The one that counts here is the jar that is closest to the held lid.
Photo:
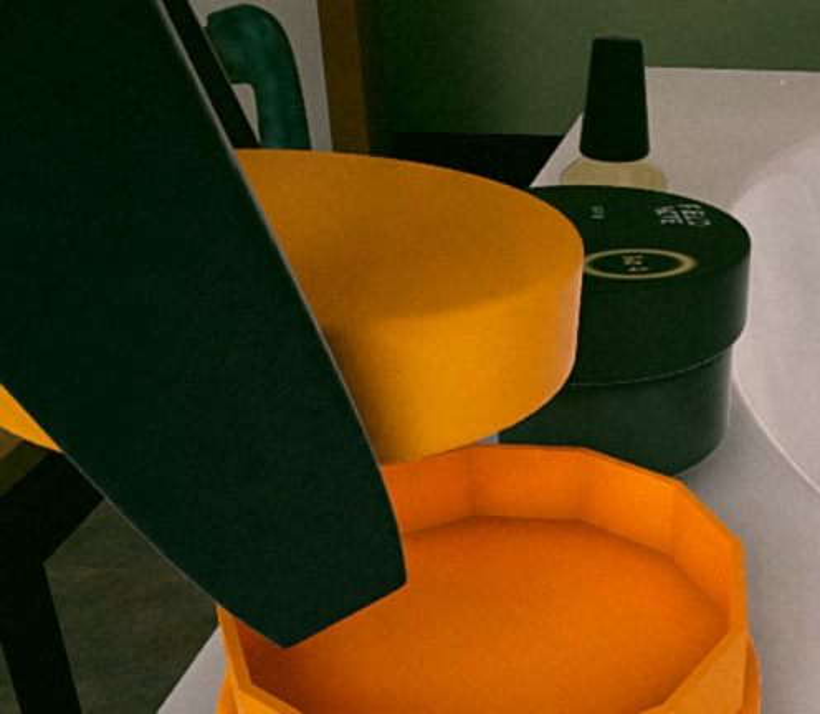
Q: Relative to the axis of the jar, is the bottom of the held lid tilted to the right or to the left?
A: left
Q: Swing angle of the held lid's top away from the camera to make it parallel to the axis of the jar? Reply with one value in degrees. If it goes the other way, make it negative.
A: -1.0
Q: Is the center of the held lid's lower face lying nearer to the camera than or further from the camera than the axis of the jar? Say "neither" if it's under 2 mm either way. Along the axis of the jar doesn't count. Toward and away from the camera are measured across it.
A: further
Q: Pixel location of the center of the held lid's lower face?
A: (287, 339)
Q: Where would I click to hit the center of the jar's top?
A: (491, 569)
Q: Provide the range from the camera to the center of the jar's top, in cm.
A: 14.7 cm
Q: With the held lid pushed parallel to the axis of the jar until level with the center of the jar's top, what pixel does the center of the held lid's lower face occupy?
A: (310, 513)
